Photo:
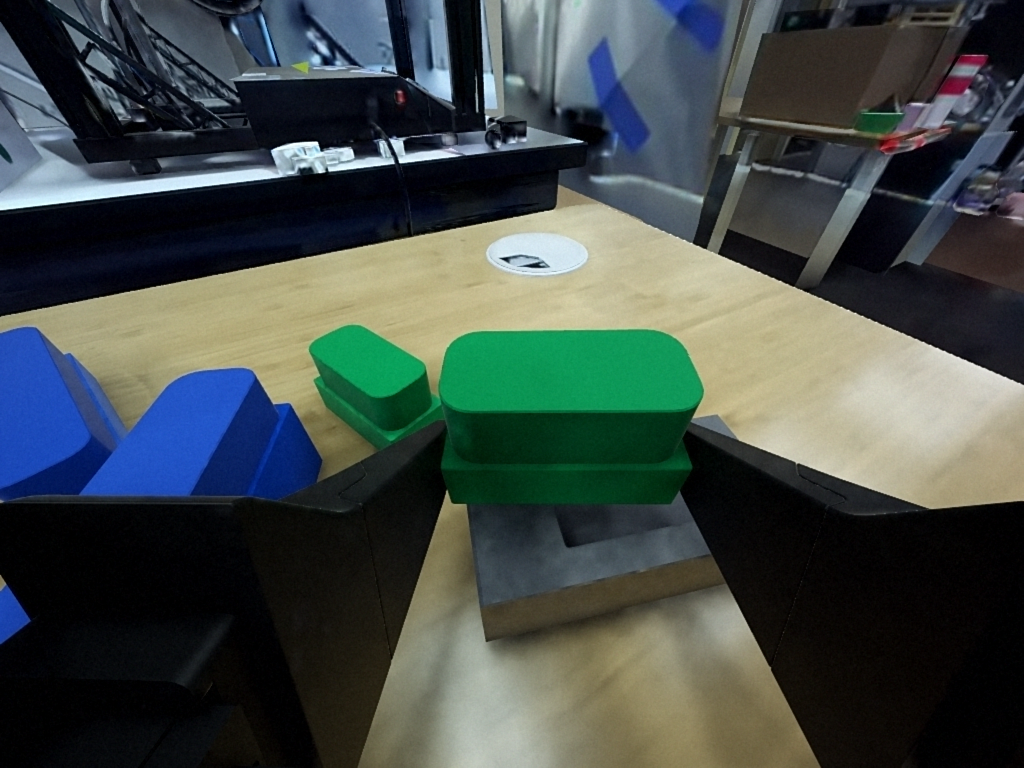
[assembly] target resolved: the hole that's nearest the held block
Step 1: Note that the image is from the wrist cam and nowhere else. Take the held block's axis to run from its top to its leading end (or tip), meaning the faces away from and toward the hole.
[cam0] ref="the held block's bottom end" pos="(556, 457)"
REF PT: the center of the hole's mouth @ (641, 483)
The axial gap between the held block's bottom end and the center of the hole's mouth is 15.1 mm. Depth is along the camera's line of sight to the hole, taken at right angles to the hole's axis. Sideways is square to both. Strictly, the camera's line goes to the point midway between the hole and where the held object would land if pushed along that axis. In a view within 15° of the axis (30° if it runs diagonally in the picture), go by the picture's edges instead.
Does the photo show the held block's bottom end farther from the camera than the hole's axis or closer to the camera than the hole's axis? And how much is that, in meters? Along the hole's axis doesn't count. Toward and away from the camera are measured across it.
Closer, 0.0114 m
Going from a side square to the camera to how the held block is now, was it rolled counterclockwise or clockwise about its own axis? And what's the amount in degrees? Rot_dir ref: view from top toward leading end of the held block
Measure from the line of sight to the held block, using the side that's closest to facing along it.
Counterclockwise, 9 degrees
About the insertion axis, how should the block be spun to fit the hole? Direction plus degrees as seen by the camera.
CCW 13°
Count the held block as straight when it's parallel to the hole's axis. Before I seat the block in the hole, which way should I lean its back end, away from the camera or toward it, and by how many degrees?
Away from the camera, by 4 degrees.
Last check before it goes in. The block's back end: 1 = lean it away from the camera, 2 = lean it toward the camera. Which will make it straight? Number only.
1
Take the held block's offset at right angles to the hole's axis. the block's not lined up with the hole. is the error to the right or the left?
to the left
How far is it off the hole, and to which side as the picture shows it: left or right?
27.6 mm to the left
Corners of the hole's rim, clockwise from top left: (538, 461), (698, 433), (755, 508), (566, 548)
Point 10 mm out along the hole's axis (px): (648, 466)
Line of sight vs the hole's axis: 37 degrees
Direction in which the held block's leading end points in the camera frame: [0.03, 0.69, 0.72]
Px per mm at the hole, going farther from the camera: 2.4
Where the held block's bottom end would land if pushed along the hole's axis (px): (553, 484)
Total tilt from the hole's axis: 4 degrees
